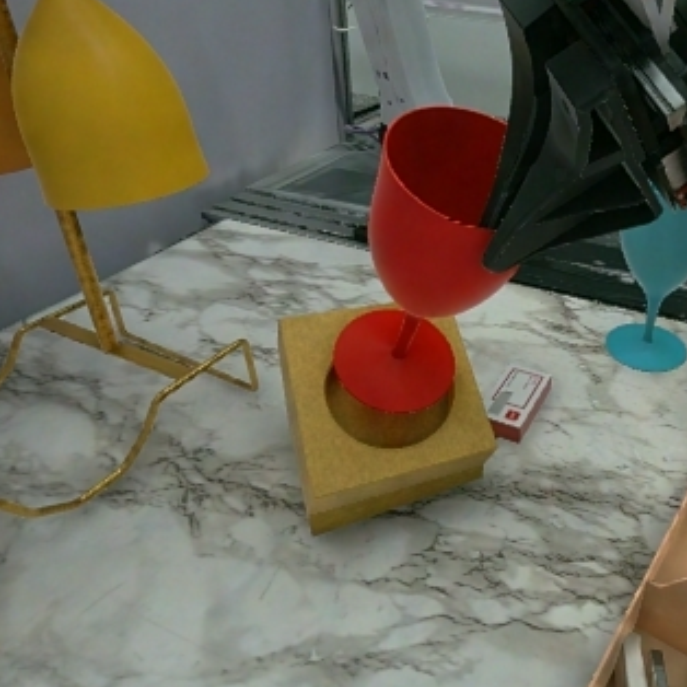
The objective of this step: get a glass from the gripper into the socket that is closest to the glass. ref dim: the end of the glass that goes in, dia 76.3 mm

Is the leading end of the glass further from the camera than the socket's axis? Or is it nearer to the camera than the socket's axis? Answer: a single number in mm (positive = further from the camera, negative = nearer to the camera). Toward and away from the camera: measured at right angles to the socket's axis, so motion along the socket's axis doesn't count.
+12.6
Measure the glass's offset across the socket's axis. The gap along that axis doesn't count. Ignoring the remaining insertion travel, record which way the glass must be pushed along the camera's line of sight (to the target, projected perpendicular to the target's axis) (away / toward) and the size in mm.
Toward, 12.6 mm
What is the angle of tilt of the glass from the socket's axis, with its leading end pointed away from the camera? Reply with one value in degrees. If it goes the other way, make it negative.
-7
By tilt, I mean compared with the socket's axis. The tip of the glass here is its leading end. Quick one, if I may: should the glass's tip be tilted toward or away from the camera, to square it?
Away
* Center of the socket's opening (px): (391, 385)
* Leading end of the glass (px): (396, 359)
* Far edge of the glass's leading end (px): (414, 315)
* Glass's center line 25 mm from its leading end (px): (405, 336)
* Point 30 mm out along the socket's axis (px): (400, 365)
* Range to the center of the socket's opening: 42.5 cm
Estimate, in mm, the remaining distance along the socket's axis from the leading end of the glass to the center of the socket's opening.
Hard to tell from this far: probably 0 to 22 mm. A closer look would settle it.
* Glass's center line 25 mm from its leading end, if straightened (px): (403, 340)
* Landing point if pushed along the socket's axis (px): (393, 366)
